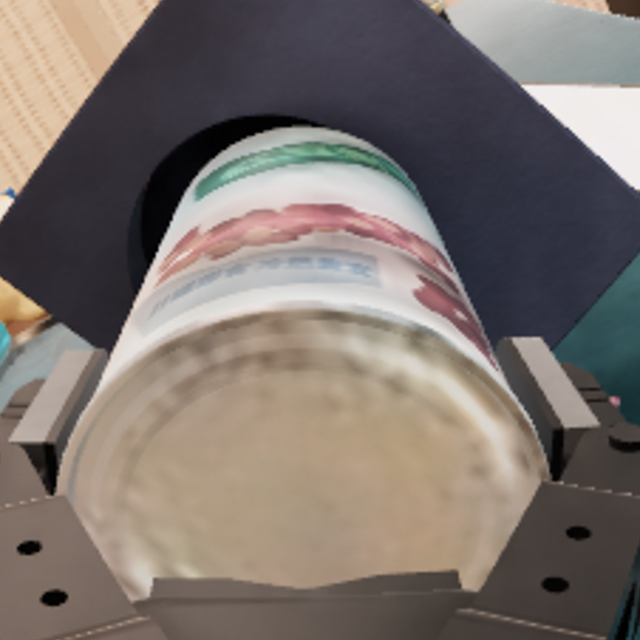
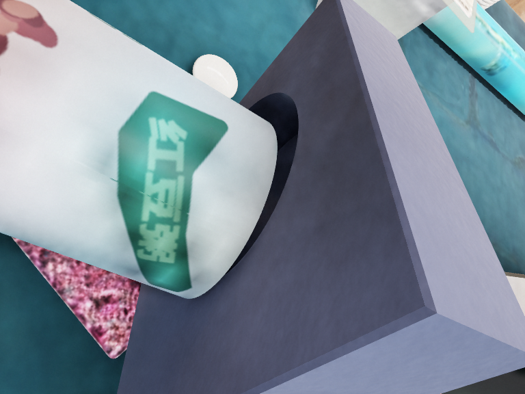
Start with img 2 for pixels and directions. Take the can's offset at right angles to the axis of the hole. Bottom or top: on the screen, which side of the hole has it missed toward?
bottom

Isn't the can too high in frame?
No
